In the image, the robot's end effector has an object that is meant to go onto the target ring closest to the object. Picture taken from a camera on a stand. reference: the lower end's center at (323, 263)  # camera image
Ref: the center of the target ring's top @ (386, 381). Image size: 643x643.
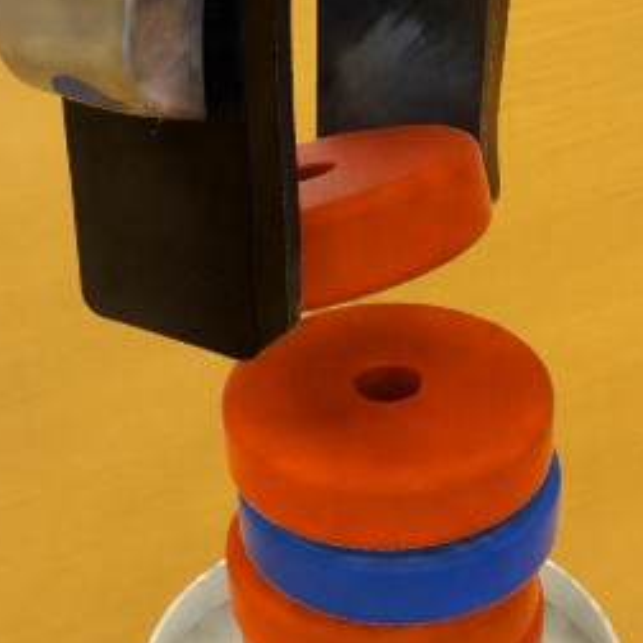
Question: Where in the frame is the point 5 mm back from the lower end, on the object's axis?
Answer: (312, 218)

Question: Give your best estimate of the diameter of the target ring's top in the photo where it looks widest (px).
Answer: 330

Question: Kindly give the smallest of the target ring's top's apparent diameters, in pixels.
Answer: 181

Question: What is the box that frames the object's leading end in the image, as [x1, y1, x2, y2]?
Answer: [153, 206, 495, 329]

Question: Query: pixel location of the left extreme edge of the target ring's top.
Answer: (220, 387)

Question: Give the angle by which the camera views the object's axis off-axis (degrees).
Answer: 76

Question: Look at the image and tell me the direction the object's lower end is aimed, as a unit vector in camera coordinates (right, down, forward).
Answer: [0.23, 0.91, 0.35]

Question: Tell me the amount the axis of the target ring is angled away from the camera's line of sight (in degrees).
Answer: 56

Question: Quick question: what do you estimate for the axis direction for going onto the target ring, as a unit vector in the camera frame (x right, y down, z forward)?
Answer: [0.03, 0.82, 0.58]

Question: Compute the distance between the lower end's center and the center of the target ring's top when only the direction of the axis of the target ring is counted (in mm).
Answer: 15.4

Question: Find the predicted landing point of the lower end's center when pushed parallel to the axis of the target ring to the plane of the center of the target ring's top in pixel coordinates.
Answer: (329, 383)

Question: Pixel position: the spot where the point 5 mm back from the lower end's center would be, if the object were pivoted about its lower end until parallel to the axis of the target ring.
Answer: (321, 221)

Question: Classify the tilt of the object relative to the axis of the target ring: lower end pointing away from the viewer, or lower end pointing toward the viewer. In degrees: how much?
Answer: 15° toward

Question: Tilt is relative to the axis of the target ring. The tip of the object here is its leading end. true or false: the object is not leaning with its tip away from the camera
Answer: true

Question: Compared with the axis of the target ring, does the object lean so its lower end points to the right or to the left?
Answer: right

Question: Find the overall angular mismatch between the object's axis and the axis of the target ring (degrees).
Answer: 19
